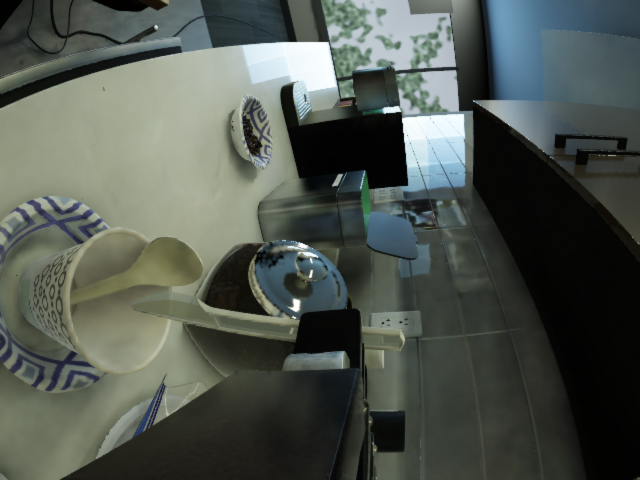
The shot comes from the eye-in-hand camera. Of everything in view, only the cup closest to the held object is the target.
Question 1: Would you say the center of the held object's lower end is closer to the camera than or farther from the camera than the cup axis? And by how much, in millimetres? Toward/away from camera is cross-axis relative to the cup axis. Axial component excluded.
farther, 0.5 mm
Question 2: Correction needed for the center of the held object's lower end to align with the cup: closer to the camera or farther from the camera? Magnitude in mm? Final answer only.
closer, 0.5 mm
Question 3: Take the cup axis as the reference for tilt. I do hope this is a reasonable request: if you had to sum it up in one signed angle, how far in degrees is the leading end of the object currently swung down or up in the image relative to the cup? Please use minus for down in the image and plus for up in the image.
+5.4°
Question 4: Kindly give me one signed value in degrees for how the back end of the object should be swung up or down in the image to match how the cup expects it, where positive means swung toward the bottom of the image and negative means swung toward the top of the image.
-5.4°
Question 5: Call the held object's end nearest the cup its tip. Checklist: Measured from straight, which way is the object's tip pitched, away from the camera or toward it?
The tip is pitched 5.7° away from the camera.
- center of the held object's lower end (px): (130, 305)
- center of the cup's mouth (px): (127, 302)
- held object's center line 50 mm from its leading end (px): (188, 319)
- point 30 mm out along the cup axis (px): (161, 304)
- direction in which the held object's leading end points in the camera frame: [-0.94, 0.00, 0.35]
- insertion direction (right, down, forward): [-0.97, 0.07, 0.23]
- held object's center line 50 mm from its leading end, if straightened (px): (195, 309)
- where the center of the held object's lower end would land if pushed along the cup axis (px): (127, 305)
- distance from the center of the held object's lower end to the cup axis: 1.9 mm
